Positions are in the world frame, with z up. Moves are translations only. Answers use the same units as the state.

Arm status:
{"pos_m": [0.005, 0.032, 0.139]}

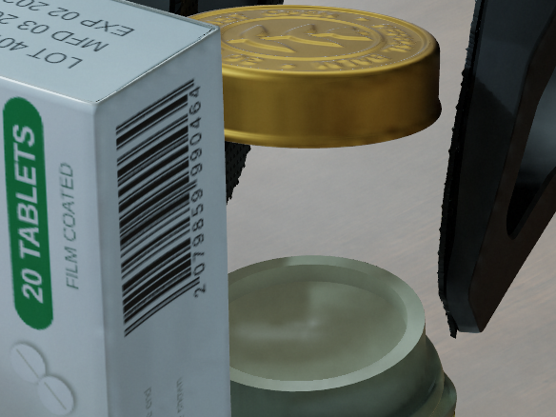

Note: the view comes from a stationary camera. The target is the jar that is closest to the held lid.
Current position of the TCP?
[0.005, 0.032, 0.139]
